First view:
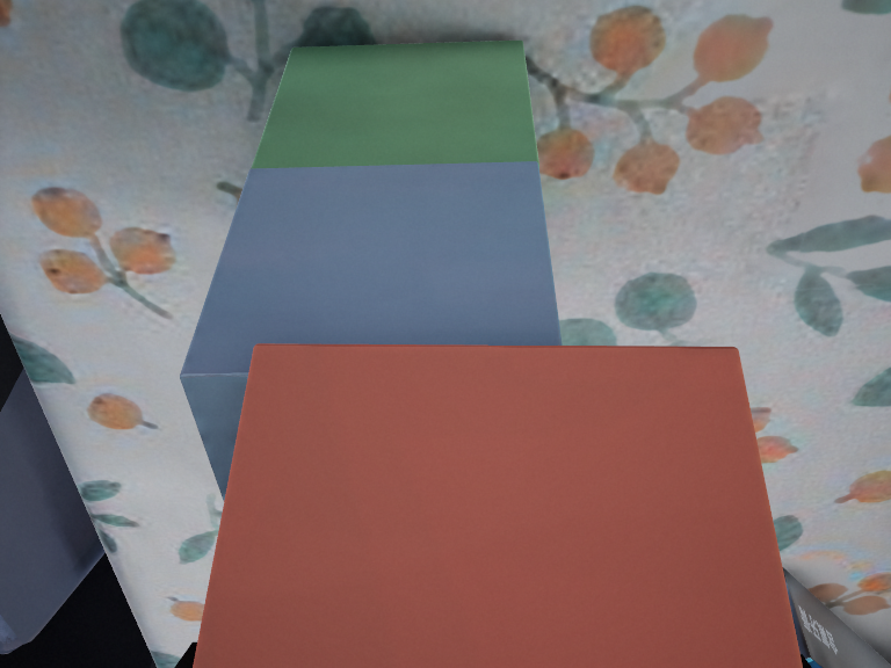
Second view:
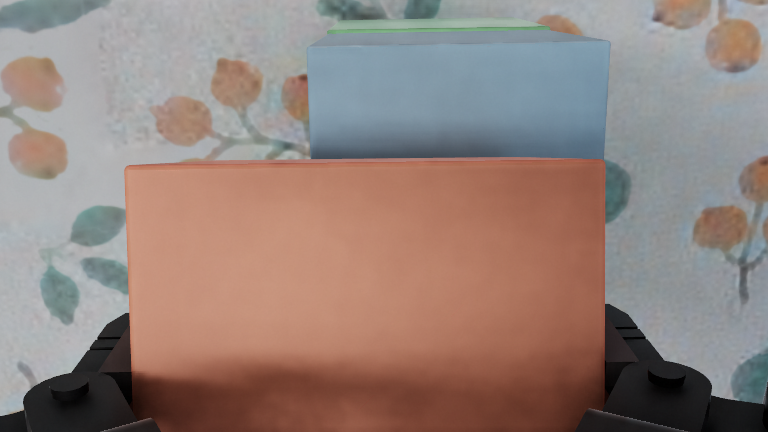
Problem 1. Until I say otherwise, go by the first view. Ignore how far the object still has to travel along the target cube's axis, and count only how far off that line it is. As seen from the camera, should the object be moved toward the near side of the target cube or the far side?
far
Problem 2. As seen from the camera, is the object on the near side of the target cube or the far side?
near
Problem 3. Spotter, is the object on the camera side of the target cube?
Yes
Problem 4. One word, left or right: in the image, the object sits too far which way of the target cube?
right
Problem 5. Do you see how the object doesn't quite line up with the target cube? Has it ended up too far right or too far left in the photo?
It's ended up too far right.
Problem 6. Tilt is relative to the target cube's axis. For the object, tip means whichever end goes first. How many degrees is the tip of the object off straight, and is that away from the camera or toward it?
12°, toward the camera
